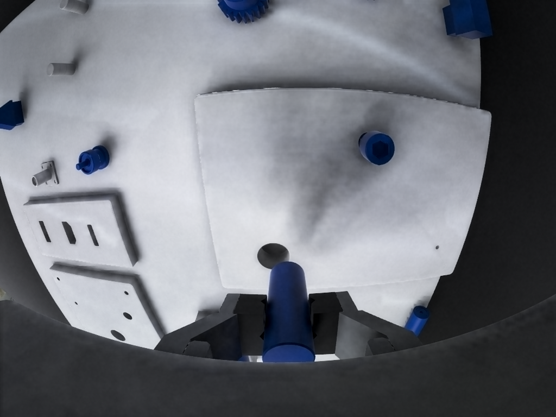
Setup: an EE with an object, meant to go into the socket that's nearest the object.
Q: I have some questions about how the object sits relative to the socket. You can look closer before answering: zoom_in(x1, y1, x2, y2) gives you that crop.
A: zoom_in(170, 210, 370, 410)
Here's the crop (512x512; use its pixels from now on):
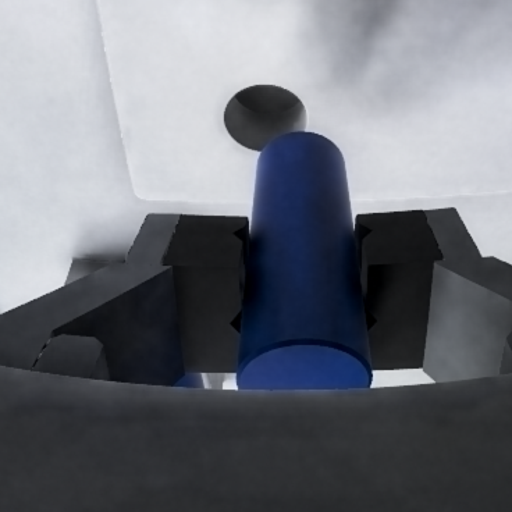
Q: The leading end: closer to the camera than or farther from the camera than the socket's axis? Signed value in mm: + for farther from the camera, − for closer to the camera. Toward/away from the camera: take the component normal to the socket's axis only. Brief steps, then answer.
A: Leading end at [300, 168], socket at [265, 119]
Gap along the axis ≈ 16.1 mm
Pushed straight in, it lands at [300, 116]
Its miss has a component of 3.9 px closer to the camera
Scale that way ≈ 3.98 px/mm
Offset = 3.9 / 3.98 = 1.0 mm
So: -1.0
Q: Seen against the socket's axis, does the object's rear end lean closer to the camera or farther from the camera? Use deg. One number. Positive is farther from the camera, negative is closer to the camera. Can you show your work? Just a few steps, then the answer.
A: If it were straight, the object would be seen about 41° from end-on
It's seen about 32° from end-on
Its rear end leans 41 - 32 = 9° closer to the camera, so its leading end points farther from the camera
So: -9
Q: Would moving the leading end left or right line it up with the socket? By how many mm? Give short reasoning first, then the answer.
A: Leading end at [300, 168], socket at [265, 119]
Gap along the axis ≈ 16.1 mm
Pushed straight in, it lands at [300, 116]
Its miss has a component of 34.5 px right
Scale that way ≈ 4.95 px/mm
Offset = 34.5 / 4.95 = 7.0 mm
So: Left, 7.0 mm
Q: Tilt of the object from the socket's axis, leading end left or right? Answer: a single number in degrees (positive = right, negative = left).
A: 0
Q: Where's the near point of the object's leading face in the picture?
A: [302, 129]
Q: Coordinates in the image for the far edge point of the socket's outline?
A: [265, 151]
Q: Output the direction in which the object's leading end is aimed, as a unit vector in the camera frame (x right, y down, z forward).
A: [0.02, -0.29, 0.96]
